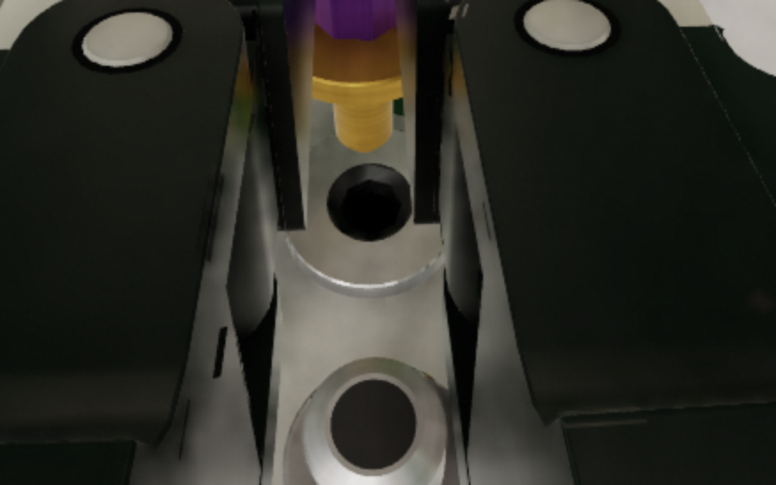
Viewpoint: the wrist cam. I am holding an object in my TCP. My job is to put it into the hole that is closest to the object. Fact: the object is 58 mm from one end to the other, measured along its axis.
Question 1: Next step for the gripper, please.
Tilt the object's rear end 2° closer to the camera, pivoting on its lower end. Move the object 5.4 mm closer to the camera. Then slide it straight in.
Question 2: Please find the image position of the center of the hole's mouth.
[370, 201]
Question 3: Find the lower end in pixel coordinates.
[364, 139]
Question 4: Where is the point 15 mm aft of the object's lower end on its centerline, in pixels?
[361, 73]
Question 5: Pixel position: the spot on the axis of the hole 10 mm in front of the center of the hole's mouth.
[366, 166]
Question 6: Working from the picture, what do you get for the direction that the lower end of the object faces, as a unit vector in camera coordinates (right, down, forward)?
[0.00, 0.65, 0.76]
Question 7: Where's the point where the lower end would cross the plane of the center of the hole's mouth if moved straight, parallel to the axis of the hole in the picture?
[367, 168]
